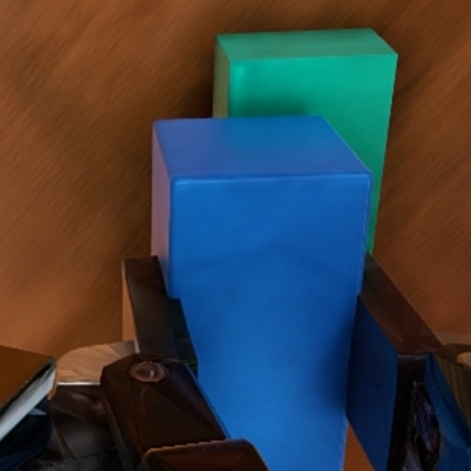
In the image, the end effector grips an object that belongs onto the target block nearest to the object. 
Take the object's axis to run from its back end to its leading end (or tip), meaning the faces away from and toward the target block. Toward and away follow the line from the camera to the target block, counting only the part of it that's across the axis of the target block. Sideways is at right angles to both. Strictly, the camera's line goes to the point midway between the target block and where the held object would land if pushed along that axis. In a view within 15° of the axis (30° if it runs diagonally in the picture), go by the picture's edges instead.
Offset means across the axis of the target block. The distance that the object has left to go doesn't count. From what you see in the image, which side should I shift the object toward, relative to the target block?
The right

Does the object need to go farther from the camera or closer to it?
Closer to the camera, by 2.6 mm.

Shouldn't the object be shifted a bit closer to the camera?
Yes

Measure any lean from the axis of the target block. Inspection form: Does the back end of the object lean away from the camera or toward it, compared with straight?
The back end leans 6° toward the camera.
